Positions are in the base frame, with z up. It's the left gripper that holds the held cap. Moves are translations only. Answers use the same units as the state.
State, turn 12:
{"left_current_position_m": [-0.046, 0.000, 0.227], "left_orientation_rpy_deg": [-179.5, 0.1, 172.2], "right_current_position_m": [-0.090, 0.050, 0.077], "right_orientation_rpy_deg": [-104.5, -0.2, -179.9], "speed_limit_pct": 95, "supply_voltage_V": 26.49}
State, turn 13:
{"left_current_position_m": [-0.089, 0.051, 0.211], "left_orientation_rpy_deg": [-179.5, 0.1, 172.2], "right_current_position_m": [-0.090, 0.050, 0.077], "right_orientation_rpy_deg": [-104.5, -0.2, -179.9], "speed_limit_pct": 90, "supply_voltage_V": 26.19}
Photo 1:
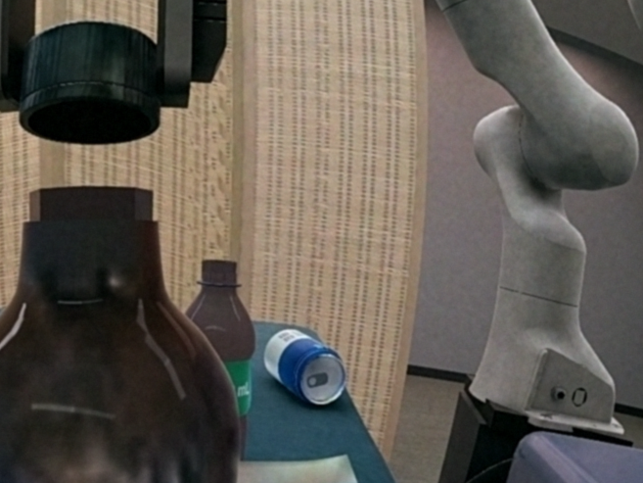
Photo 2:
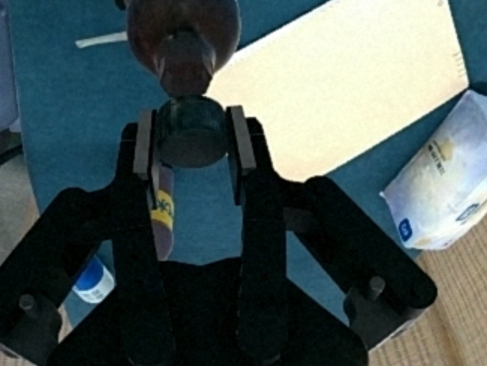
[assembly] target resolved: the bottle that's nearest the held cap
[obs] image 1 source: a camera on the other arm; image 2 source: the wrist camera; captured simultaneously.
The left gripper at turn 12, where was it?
[-0.046, 0.000, 0.227]
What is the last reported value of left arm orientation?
[-179.5, 0.1, 172.2]
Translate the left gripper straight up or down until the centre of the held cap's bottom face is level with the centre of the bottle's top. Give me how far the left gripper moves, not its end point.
[0.000, 0.000, -0.015]
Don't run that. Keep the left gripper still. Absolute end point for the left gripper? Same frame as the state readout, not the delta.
[-0.089, 0.051, 0.211]
